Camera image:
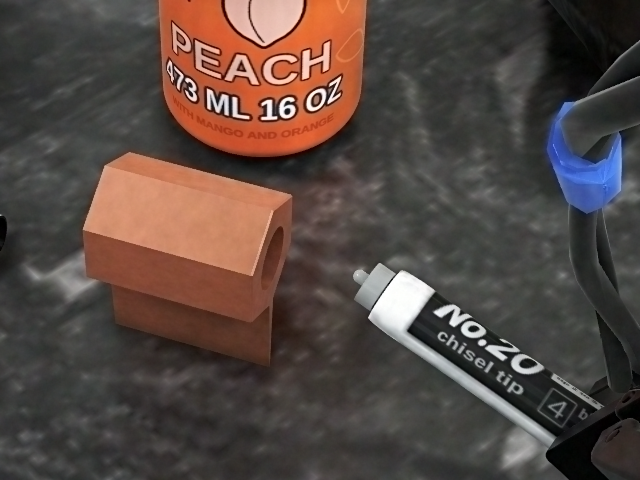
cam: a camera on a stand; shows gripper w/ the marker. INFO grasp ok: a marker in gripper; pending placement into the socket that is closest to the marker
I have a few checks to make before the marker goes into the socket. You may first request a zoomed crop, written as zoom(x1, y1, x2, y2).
zoom(200, 90, 590, 480)
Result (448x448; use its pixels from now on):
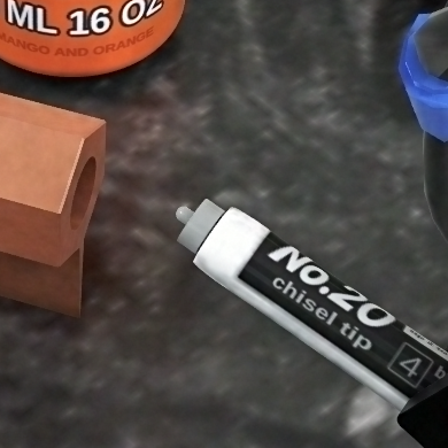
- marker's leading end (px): (177, 209)
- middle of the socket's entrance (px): (83, 193)
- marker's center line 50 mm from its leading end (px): (349, 329)
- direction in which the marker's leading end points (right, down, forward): [-0.82, -0.57, 0.11]
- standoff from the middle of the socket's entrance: 23.0 mm
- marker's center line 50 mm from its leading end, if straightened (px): (379, 264)

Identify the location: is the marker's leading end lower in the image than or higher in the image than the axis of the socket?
higher

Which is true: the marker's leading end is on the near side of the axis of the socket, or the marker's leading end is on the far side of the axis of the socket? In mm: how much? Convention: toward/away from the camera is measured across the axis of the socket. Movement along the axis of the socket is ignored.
far side, 1.6 mm

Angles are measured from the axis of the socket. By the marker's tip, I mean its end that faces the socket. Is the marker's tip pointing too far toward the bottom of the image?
No

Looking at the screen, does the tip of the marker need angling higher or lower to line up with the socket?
Lower

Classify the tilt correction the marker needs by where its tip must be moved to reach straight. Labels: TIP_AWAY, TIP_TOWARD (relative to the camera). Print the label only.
TIP_AWAY

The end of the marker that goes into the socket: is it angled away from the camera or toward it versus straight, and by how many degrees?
Toward the camera, 5°
